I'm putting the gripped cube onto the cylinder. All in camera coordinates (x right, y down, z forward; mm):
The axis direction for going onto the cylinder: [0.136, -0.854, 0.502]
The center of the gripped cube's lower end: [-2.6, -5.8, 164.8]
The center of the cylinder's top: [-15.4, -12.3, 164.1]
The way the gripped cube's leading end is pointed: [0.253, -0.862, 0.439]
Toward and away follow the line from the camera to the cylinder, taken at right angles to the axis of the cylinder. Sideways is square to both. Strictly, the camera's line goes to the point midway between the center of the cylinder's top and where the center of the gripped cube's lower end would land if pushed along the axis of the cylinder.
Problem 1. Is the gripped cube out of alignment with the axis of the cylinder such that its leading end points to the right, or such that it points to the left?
Right
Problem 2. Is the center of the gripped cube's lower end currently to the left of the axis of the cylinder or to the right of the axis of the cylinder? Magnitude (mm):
Right, 14 mm
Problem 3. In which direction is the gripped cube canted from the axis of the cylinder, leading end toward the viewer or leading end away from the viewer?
Toward
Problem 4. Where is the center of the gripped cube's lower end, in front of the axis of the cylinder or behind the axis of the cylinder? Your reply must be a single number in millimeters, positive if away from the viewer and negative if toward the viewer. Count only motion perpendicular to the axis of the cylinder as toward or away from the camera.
2
